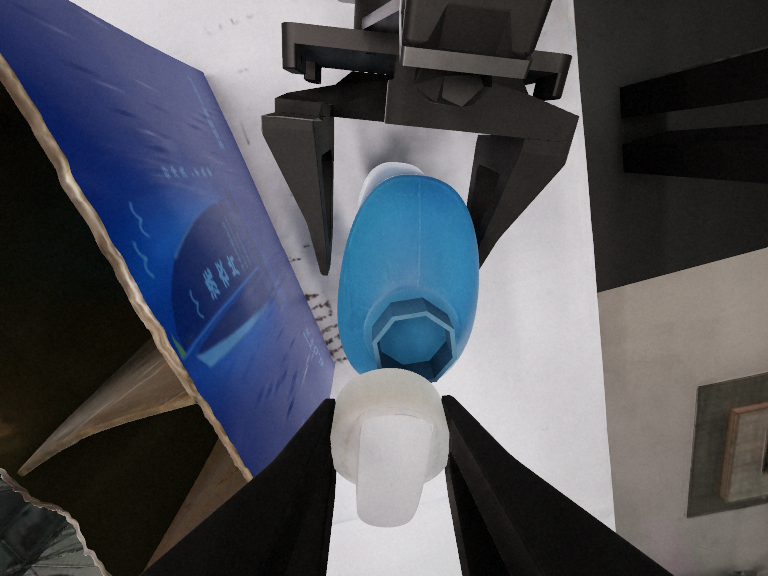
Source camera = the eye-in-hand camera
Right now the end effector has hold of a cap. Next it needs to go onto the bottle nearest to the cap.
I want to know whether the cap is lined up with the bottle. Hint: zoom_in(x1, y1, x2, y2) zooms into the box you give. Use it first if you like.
zoom_in(270, 270, 520, 520)
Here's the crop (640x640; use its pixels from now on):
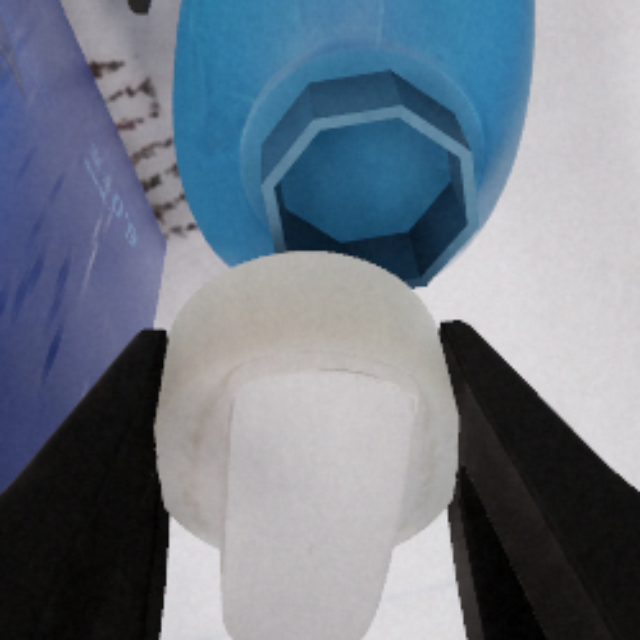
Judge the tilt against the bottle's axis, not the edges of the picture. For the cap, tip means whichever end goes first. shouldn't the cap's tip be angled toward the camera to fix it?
no
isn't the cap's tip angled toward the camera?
yes
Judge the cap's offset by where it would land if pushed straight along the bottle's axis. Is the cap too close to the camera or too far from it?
Too far
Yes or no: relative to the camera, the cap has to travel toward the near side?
Yes
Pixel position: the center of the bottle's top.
(372, 206)
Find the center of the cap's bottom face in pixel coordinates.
(303, 360)
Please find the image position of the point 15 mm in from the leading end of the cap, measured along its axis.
(307, 472)
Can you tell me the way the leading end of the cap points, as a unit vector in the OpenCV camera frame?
[-0.02, -0.44, 0.90]
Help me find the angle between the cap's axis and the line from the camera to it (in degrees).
44.8
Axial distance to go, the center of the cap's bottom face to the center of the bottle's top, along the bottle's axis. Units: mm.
9.0 mm
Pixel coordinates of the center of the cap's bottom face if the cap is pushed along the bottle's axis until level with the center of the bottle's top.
(300, 312)
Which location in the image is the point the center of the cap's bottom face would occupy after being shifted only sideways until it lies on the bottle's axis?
(381, 248)
